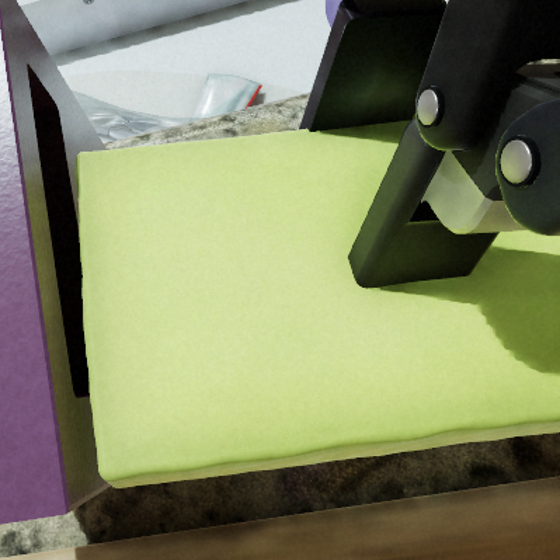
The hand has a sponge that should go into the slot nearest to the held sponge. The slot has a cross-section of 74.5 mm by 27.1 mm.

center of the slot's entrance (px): (65, 229)
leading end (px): (85, 313)
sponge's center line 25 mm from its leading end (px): (205, 299)
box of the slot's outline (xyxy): [24, 56, 105, 397]
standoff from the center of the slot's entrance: 2.9 mm

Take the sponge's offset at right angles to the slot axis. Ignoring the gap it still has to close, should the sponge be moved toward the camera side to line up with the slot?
No

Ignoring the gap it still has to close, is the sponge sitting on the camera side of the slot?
Yes

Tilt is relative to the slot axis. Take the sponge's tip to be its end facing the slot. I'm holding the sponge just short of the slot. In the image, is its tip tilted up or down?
Up

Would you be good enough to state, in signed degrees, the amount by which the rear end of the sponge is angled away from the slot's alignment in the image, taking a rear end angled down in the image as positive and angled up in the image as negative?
+6°

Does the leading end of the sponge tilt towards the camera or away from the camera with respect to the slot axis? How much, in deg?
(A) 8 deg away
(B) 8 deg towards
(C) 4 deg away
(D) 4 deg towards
B

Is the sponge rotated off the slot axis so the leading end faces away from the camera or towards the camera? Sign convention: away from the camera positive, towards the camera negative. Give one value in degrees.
-8

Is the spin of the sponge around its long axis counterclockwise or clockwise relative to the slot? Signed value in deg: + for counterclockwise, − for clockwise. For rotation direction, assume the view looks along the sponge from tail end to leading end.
-13

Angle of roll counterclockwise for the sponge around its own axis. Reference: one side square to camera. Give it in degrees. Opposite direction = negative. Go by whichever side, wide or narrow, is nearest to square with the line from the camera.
-22
